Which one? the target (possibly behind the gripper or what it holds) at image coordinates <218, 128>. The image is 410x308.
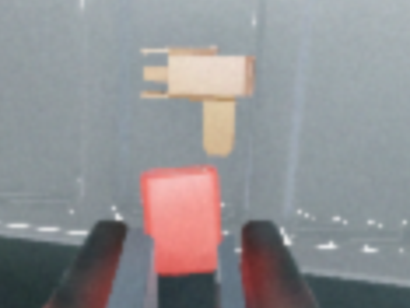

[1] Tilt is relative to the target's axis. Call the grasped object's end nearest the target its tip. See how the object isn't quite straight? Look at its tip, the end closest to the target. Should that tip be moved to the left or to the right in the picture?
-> Right
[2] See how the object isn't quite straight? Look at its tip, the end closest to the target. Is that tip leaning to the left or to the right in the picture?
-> Left
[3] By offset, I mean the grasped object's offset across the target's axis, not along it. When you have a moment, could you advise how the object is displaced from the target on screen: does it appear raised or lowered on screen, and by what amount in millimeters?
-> Lowered, 6 mm
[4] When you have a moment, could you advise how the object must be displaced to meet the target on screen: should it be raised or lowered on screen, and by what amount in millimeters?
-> Raised, 6 mm
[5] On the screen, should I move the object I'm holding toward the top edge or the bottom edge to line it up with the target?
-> top
